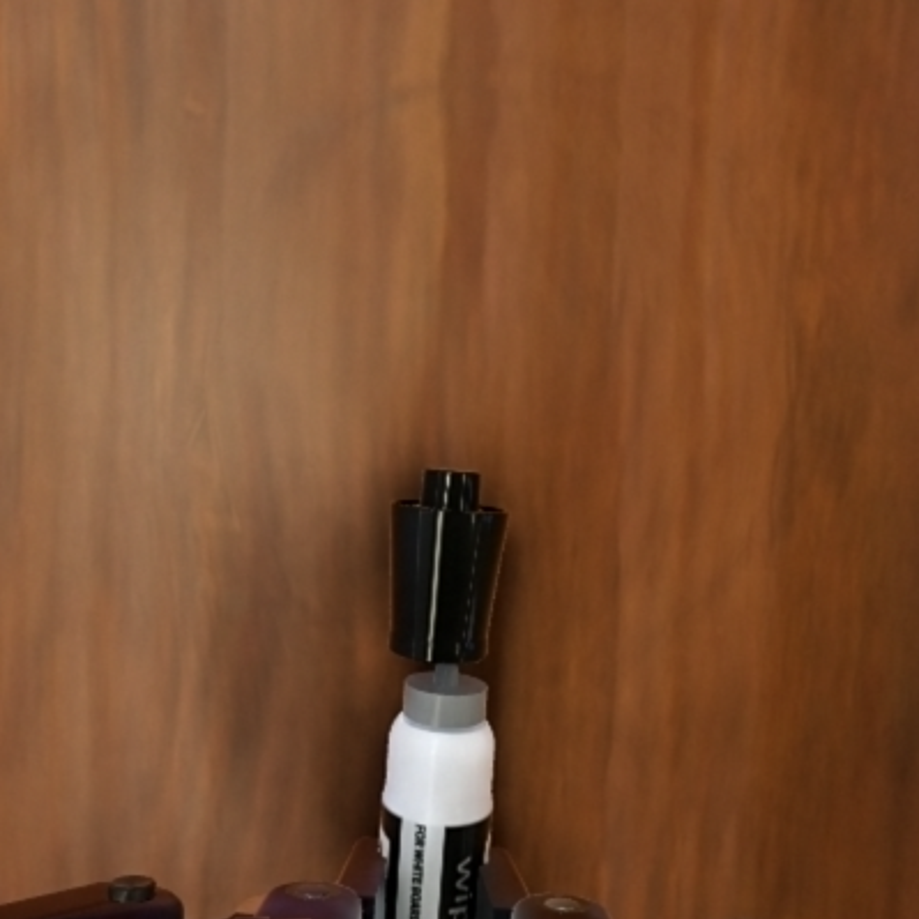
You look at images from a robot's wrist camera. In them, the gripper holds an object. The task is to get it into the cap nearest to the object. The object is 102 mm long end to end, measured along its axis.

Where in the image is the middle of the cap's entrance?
(437, 651)

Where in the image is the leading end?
(447, 659)

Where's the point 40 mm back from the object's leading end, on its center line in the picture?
(430, 902)

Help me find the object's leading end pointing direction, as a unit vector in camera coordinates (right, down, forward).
[0.07, -0.99, -0.10]

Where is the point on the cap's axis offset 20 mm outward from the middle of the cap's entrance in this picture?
(426, 773)

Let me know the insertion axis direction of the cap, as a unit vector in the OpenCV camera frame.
[0.08, -0.99, -0.10]

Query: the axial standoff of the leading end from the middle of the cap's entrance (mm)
1.2 mm

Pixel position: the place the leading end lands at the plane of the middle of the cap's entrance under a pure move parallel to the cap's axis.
(448, 652)

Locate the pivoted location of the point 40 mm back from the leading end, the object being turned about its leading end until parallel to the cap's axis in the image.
(426, 902)

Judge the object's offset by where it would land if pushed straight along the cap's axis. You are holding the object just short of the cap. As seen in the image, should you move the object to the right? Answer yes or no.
No

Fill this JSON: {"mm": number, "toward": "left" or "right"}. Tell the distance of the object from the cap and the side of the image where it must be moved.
{"mm": 1.8, "toward": "left"}

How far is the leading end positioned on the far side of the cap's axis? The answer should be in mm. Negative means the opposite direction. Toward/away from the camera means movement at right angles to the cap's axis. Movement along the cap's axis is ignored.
-0.3
